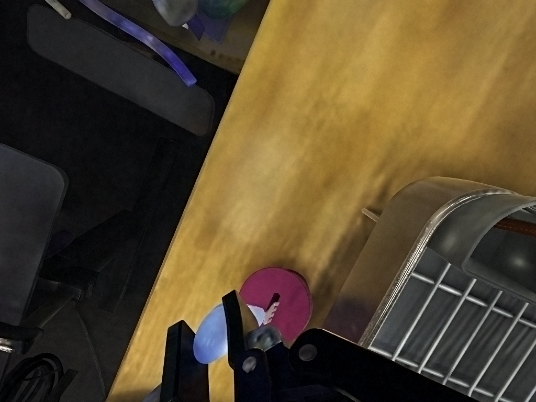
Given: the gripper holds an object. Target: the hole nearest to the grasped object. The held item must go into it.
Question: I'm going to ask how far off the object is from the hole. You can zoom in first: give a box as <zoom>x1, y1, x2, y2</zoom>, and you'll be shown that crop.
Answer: <zoom>230, 260, 330, 360</zoom>
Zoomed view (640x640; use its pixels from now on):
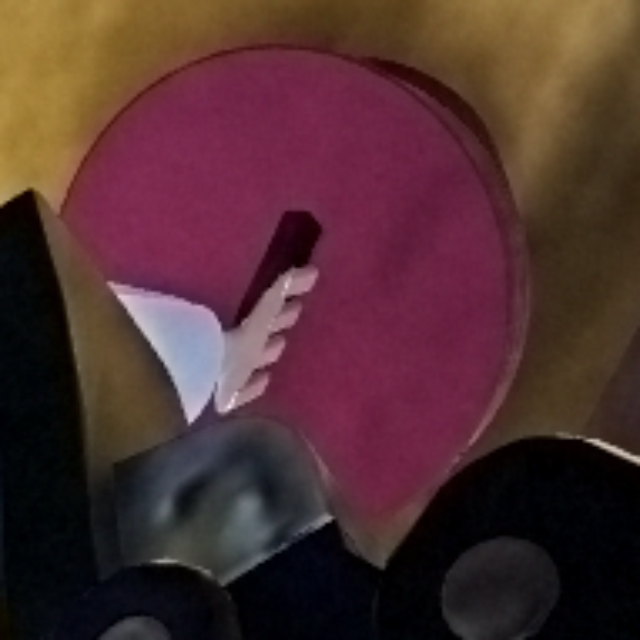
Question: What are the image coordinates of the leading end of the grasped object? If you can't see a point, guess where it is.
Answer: [286, 329]
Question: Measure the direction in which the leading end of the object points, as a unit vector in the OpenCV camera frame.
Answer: [0.22, 0.27, 0.94]
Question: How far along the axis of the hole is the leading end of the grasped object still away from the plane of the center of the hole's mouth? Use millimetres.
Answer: Hard to tell when looking along the axis: probably 10 to 40 mm. A side view would help.
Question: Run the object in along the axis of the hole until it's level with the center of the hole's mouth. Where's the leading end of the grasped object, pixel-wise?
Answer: [323, 318]
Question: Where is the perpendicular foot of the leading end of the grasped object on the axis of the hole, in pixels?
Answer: [231, 293]
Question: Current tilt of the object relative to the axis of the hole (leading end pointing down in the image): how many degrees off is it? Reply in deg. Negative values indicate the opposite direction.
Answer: -1.0
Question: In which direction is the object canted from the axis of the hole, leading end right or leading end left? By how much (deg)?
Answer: 0.3 deg right
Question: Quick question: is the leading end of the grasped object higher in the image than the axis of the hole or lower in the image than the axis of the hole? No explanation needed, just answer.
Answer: lower
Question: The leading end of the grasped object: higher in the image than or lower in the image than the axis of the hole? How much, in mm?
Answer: 4.4 mm lower
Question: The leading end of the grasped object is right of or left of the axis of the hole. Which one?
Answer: right
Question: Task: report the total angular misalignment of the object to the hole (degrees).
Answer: 1.0
